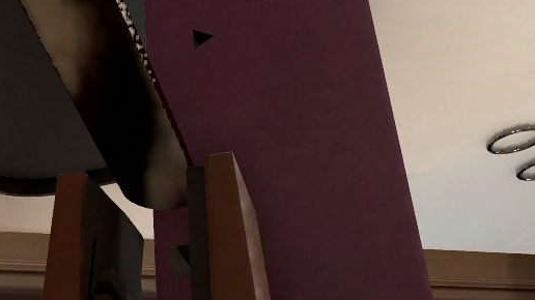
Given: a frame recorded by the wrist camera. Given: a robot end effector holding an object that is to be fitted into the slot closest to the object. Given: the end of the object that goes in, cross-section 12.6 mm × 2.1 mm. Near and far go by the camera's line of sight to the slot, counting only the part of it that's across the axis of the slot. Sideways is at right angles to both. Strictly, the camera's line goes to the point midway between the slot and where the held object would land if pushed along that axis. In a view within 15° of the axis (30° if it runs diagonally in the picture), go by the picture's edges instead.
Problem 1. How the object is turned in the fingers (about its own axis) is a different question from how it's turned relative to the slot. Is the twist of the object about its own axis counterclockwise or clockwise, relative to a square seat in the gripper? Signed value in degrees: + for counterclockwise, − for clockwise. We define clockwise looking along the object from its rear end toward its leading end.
-3
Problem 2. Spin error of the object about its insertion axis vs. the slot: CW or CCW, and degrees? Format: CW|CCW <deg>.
CW 4
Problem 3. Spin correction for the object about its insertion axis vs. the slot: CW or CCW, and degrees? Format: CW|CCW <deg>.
CCW 4
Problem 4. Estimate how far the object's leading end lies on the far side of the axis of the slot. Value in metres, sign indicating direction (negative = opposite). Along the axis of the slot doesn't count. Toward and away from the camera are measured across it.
-0.0002
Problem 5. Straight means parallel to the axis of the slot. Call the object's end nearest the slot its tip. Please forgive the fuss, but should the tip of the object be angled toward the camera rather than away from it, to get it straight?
No
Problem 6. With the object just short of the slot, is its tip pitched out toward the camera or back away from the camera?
Out toward the camera
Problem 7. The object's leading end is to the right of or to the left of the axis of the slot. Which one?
left
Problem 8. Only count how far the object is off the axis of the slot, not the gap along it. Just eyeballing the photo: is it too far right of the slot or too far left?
It's too far left.
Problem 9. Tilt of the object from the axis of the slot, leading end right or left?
left
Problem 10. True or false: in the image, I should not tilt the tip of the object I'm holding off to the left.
True
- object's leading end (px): (169, 204)
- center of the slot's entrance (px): (218, 255)
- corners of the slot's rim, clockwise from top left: (175, 245), (258, 234), (261, 265), (177, 277)
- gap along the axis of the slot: 0.0321 m
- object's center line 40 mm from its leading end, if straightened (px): (96, 87)
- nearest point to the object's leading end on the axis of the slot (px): (183, 195)
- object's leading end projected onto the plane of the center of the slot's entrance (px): (206, 263)
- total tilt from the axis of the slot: 6 degrees
